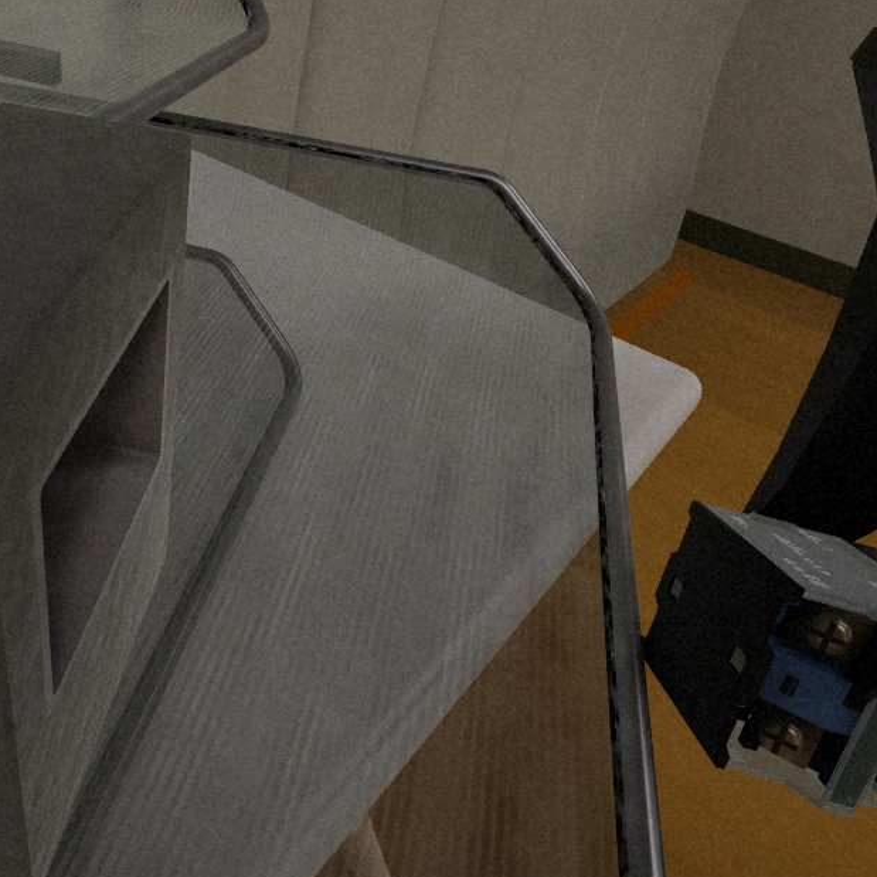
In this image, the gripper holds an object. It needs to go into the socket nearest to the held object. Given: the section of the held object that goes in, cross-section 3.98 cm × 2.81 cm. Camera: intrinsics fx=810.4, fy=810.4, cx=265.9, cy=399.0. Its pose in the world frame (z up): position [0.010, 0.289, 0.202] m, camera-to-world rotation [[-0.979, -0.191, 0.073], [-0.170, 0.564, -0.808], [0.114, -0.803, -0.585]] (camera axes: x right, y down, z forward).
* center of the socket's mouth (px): (116, 470)
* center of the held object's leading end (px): (702, 620)
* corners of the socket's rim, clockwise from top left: (169, 276), (160, 458), (53, 699), (39, 490)
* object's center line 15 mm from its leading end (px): (801, 645)
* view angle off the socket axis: 76.6°
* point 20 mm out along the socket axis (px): (275, 502)
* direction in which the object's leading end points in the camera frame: [-0.97, -0.25, 0.03]
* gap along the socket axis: 85.7 mm
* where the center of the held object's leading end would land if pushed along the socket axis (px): (153, 506)
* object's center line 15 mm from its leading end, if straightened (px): (804, 641)
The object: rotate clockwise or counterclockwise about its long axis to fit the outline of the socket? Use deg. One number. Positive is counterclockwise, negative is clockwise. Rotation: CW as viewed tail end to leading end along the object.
21.3
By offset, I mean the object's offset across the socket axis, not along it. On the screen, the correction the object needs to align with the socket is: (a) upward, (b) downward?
(a) upward
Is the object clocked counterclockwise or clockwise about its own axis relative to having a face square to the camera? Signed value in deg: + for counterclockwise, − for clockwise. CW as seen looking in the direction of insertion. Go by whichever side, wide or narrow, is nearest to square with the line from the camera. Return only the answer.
22.0
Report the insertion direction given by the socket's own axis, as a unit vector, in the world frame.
[1.00, 0.00, 0.00]
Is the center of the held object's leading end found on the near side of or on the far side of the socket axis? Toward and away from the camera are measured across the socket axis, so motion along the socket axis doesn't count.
far side
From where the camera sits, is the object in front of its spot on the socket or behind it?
behind
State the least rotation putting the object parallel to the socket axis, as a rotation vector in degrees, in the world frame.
[0, 4, 0]
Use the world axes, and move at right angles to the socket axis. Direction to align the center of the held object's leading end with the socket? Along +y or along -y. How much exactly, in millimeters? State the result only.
18.9 mm +y
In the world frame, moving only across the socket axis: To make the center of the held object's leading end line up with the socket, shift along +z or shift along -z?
+z
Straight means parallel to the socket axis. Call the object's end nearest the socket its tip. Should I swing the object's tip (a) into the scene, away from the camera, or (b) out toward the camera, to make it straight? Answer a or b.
a
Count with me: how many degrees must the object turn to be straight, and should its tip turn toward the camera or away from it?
2.9 degrees, away from the camera.
